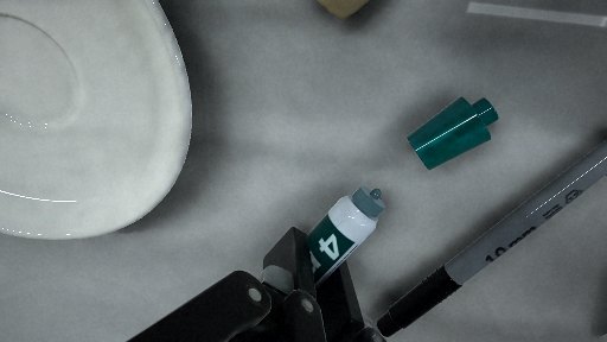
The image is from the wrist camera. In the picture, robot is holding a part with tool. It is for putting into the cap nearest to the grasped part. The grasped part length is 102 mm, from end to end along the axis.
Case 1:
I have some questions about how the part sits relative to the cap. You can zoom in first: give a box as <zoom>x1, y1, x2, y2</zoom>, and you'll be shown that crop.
<zoom>290, 70, 510, 290</zoom>
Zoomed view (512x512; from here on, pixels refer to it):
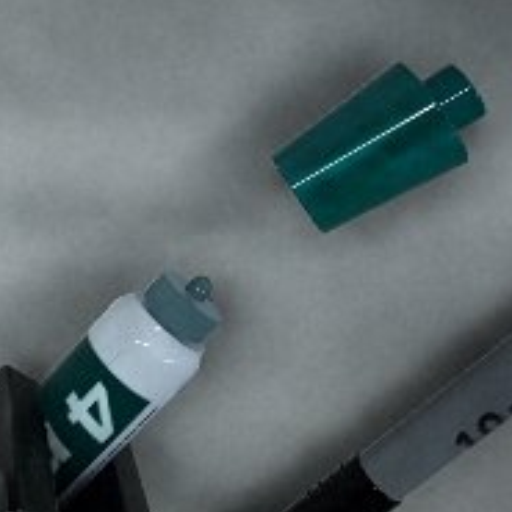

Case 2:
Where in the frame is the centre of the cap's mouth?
(297, 194)

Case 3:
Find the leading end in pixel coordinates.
(209, 278)

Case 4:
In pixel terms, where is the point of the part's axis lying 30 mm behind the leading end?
(89, 405)

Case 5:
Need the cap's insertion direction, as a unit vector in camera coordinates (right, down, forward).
[0.78, -0.53, -0.32]

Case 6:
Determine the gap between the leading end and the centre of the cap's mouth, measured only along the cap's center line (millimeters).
18.4 mm

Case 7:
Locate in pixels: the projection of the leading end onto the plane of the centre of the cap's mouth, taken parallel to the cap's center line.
(311, 216)

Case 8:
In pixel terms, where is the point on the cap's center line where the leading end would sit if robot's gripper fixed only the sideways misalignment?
(197, 256)

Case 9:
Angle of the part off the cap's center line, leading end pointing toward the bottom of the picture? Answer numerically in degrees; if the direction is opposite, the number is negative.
-15

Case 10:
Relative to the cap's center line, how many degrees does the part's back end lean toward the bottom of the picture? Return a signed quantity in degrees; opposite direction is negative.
15
